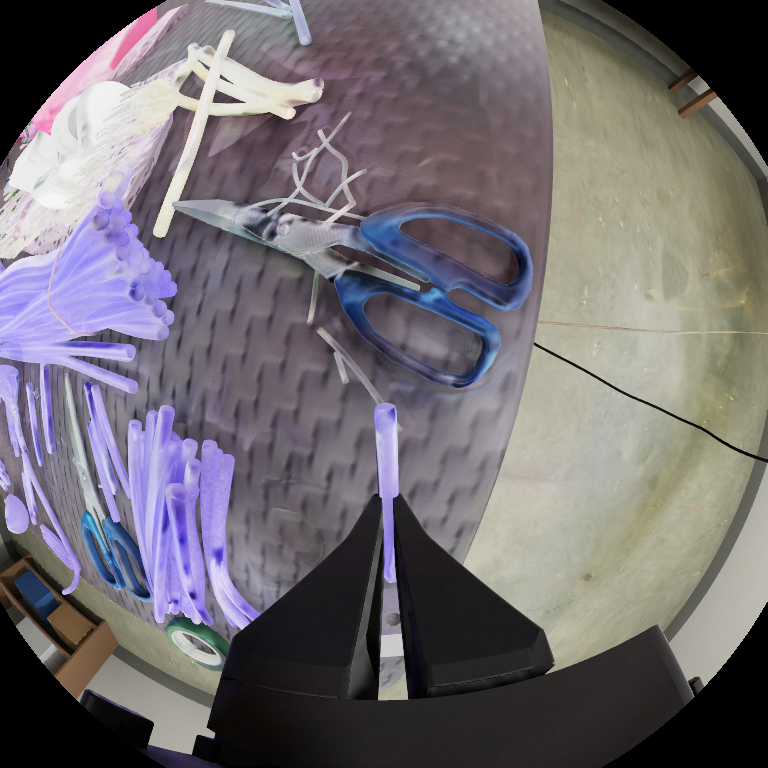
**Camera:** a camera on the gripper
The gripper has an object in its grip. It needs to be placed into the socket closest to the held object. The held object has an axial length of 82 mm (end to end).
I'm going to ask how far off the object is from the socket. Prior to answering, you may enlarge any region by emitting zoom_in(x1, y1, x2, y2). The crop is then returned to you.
zoom_in(320, 510, 460, 650)
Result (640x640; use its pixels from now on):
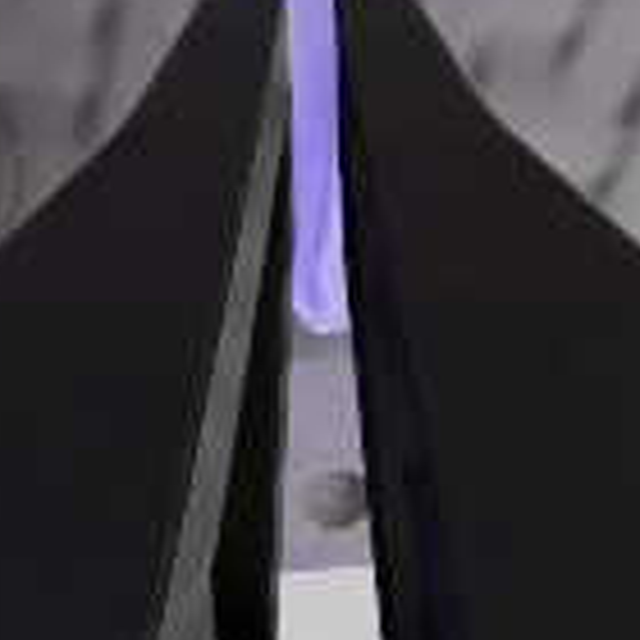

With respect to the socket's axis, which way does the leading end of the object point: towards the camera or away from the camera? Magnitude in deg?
Towards, 4 degrees

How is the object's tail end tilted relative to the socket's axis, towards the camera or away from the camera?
Away

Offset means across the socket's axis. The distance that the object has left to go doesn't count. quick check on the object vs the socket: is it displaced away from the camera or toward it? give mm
away from the camera, 6 mm

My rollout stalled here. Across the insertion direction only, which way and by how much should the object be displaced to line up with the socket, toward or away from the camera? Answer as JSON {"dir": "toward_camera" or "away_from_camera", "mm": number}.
{"dir": "toward_camera", "mm": 6}
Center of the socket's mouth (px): [337, 499]
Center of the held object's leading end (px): [329, 315]
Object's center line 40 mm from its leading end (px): [316, 14]
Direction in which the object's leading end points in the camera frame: [0.04, 0.96, 0.28]
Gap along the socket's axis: 30 mm
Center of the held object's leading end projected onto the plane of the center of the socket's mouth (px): [331, 450]
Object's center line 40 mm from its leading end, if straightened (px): [323, 39]
